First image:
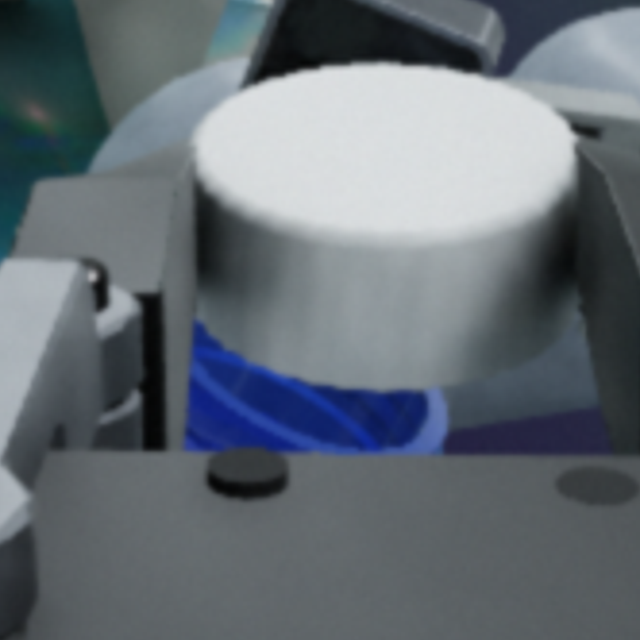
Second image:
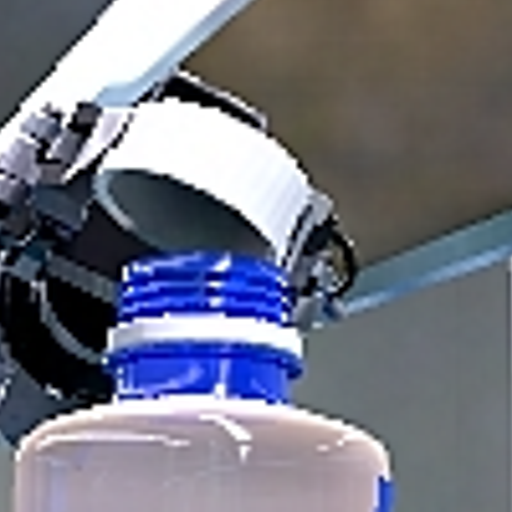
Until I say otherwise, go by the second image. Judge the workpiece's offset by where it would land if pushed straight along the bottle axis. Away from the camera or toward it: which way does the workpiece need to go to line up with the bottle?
away

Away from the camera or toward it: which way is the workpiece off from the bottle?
toward

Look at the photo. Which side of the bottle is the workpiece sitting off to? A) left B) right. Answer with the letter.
A

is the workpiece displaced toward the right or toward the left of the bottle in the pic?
toward the left

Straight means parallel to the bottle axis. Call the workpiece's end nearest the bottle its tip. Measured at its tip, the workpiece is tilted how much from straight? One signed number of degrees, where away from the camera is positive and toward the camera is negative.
-5.6°

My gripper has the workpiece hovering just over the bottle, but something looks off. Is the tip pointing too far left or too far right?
Too far left.

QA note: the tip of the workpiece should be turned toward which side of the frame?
Right

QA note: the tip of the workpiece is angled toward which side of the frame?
Left
